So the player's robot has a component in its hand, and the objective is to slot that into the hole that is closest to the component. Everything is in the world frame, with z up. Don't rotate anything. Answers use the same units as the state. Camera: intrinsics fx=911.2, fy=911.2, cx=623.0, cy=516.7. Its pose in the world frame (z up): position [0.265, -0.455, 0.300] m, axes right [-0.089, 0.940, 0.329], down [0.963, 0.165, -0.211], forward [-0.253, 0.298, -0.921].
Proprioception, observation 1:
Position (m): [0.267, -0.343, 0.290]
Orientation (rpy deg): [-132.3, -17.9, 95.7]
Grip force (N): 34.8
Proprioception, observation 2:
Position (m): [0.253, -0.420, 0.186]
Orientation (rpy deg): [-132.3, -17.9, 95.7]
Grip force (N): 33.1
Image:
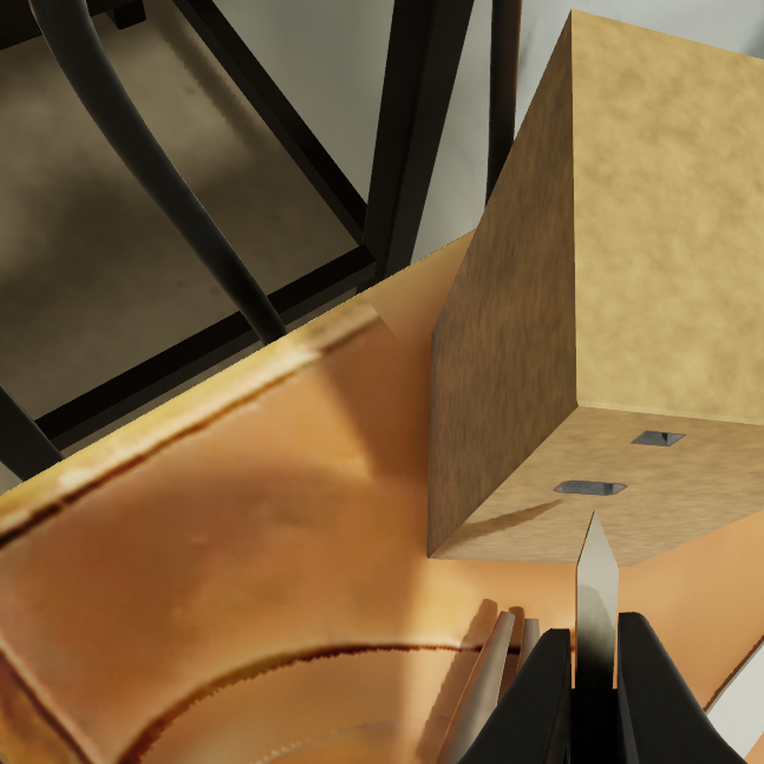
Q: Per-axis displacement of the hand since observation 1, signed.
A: [-0.014, -0.077, -0.104]
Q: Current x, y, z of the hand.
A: [0.253, -0.420, 0.186]
